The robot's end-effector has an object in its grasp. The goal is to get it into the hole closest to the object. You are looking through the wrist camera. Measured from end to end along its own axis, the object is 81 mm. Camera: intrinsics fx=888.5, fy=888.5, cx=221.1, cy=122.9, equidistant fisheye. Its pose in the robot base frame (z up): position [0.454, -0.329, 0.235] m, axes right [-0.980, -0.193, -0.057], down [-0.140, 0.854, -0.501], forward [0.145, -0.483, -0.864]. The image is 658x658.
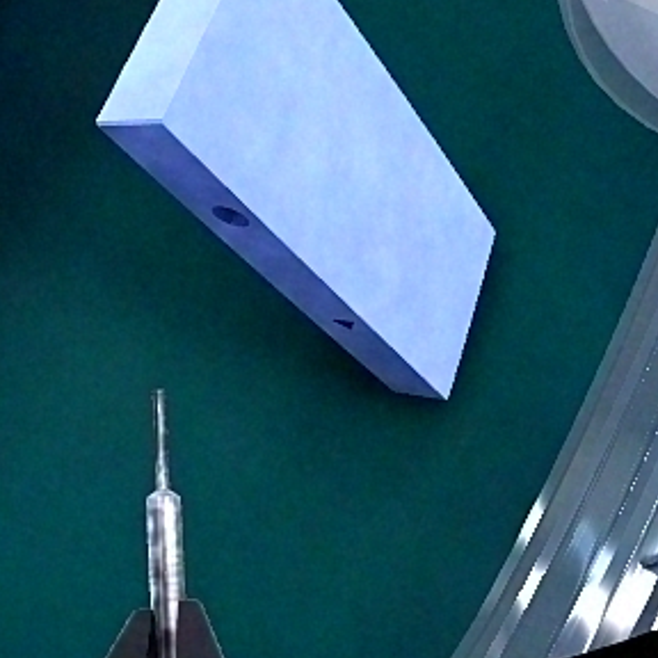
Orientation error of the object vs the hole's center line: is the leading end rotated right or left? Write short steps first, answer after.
Leading end at (158, 388)
30 mm back along its center line: (166, 560)
If it were straight, that would be at (90, 546)
The difference has a component of 75.0 px right
At about 6.02 px/mm, that's 75.0 / 6.02 = 12.5 mm
Its back end leans asin(12.5 / 30) = 25° that way, so its leading end points left
Final answer: left

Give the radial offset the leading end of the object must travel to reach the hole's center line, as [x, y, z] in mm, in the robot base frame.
[0.2, 0.0, 0.2]

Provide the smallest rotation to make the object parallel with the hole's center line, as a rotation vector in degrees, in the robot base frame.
[3, -1, -24]

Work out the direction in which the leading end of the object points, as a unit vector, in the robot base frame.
[0.24, -0.97, 0.05]
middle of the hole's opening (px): (230, 216)
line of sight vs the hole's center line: 69°
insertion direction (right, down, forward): [0.36, -0.82, 0.45]
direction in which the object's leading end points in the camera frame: [-0.06, -0.89, 0.46]
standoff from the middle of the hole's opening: 34.8 mm
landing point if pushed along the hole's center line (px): (231, 217)
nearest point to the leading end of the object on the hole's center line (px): (157, 388)
